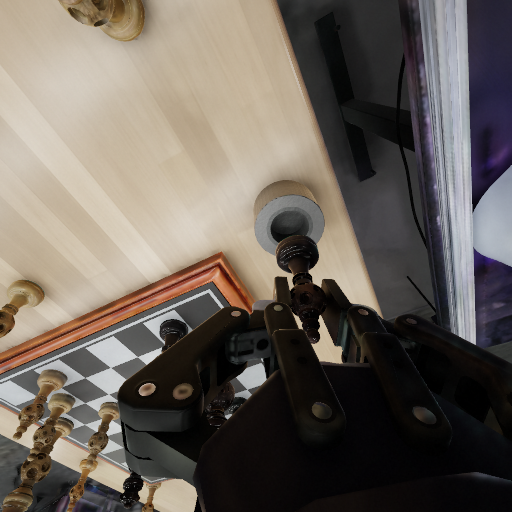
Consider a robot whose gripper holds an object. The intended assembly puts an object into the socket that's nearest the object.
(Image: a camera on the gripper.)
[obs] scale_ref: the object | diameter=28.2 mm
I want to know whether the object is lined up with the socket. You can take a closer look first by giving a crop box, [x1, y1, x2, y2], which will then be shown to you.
[190, 170, 390, 370]
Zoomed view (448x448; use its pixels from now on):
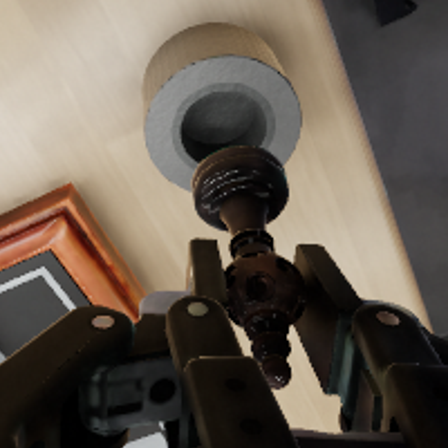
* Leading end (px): (237, 179)
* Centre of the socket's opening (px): (223, 130)
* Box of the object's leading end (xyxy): [190, 143, 284, 213]
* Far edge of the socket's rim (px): (233, 166)
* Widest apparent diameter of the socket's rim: 88 px
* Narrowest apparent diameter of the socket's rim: 76 px
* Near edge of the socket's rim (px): (211, 92)
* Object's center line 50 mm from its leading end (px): (264, 315)
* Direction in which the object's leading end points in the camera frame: [-0.03, -0.67, 0.74]
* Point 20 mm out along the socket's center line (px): (231, 159)
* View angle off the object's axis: 42 degrees
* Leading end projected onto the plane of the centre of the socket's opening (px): (221, 125)
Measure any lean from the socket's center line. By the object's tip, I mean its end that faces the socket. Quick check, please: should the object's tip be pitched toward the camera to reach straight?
No
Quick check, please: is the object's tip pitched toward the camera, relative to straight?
Yes
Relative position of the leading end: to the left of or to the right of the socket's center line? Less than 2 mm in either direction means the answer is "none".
none
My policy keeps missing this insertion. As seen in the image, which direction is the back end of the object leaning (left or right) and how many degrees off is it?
Left, 3 degrees
